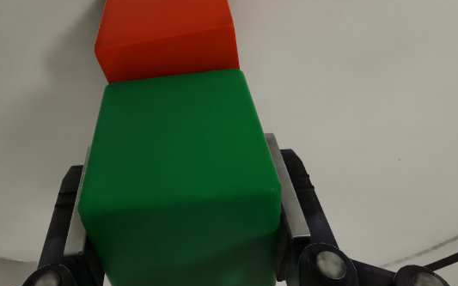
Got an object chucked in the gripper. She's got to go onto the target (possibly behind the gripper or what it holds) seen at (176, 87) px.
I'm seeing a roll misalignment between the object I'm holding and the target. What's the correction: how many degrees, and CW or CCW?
5° CCW

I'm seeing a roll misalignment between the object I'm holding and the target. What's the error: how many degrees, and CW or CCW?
5° CW

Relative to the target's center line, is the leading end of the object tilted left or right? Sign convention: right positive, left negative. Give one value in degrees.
0

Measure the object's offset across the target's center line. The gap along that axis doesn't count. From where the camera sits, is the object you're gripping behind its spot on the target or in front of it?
Behind

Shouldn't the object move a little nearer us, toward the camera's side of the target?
Yes

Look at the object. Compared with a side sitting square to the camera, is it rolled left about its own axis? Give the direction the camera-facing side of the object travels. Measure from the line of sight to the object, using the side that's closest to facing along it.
yes

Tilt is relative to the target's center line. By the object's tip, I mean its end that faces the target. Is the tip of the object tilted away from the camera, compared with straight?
Yes

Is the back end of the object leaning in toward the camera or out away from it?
toward
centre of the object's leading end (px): (180, 125)
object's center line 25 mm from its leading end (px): (183, 179)
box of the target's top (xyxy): [91, 24, 247, 136]
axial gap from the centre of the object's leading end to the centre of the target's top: 6.4 mm
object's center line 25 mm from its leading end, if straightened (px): (183, 185)
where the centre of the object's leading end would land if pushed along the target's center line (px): (180, 112)
